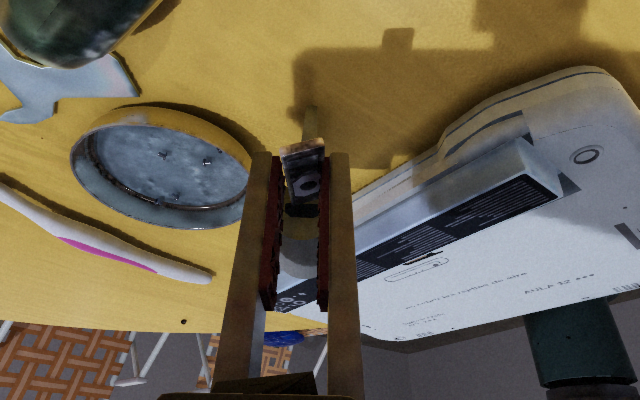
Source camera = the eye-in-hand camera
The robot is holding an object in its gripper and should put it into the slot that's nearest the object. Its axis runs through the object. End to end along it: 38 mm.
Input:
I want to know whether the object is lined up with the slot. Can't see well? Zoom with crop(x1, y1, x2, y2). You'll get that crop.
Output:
crop(240, 90, 390, 240)
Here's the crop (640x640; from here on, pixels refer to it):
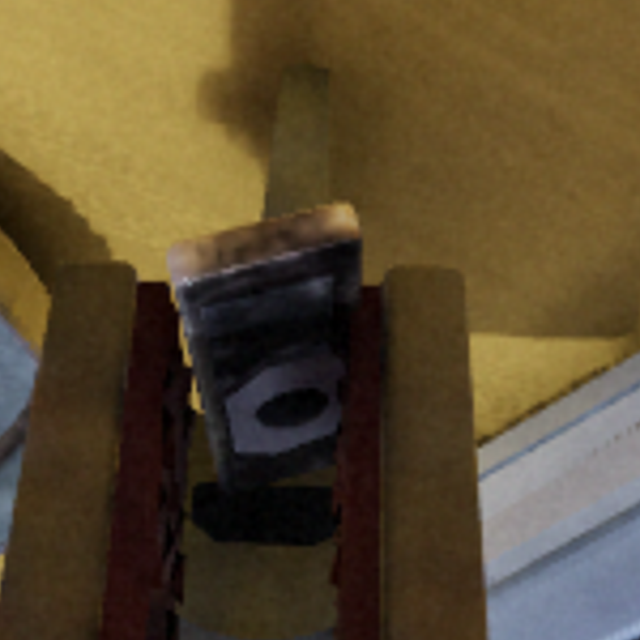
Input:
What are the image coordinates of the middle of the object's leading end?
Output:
[286, 465]
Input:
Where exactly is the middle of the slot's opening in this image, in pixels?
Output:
[268, 514]
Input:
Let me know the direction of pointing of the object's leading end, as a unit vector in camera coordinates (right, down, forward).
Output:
[0.00, 0.35, 0.94]
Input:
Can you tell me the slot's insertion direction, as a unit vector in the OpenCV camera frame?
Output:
[-0.01, 0.55, 0.83]
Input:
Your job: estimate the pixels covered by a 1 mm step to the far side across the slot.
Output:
10.1
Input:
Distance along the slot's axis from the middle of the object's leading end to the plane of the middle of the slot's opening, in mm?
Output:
8 mm
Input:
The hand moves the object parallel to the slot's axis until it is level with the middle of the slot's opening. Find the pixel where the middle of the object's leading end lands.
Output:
[288, 515]
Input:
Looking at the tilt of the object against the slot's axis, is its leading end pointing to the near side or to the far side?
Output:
Far side
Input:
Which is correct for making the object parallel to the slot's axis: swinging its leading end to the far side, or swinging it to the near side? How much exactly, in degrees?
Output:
13 degrees to the near side
